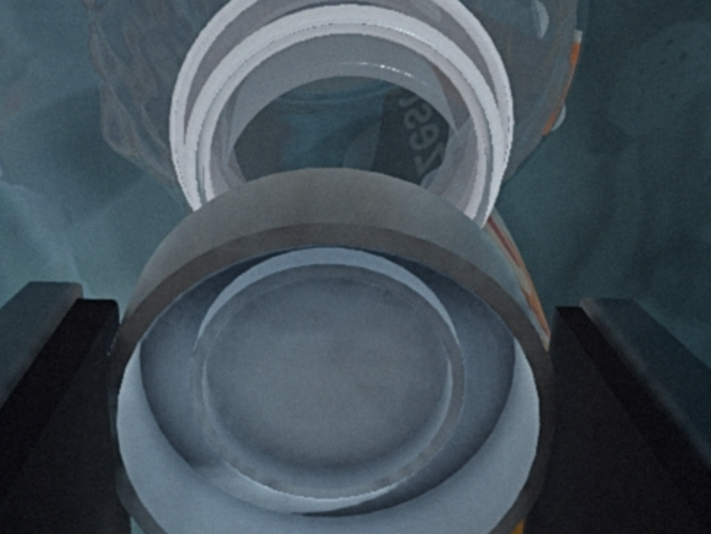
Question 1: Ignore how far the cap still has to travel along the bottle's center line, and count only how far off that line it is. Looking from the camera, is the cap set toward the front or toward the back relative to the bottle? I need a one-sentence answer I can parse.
It is set toward the back.
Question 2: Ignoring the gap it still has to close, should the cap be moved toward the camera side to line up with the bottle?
Yes
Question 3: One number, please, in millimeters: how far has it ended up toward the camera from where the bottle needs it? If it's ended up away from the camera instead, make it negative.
-3 mm
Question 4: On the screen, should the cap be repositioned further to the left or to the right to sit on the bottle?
It should be repositioned further to the right.
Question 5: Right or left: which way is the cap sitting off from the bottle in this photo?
left
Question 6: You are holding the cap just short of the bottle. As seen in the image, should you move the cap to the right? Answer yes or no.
Yes
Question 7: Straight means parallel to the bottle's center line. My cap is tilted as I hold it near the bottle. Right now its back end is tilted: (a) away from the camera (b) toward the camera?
b
